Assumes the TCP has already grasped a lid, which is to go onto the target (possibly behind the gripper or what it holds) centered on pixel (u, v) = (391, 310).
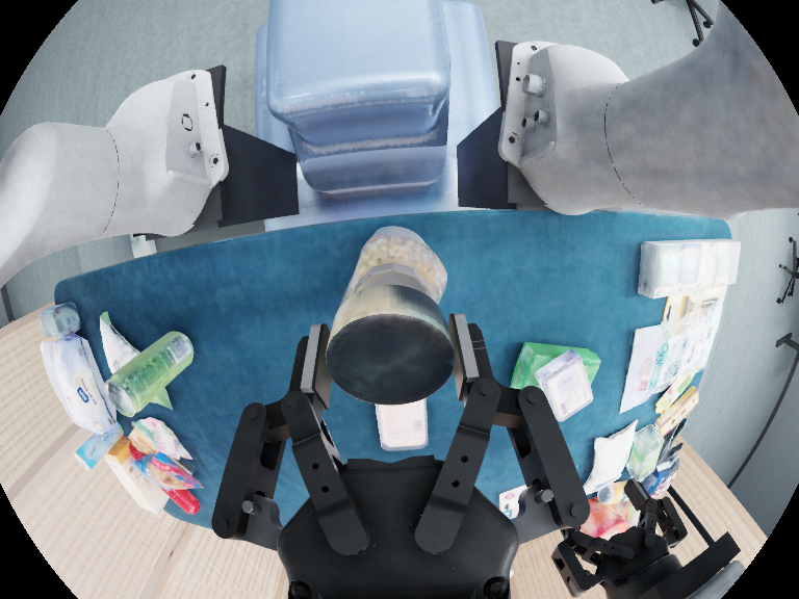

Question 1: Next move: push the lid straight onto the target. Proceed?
Not yet. Swing the lid's back end 14.3 degrees towards the camera, pivoting on its leading end. Then guide it straight on.
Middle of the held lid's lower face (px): (389, 334)
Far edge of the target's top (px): (390, 348)
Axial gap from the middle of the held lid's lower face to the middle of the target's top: 38 mm
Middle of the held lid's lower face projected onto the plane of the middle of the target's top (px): (390, 309)
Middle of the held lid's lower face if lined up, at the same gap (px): (390, 335)
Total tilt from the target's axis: 14.4 degrees
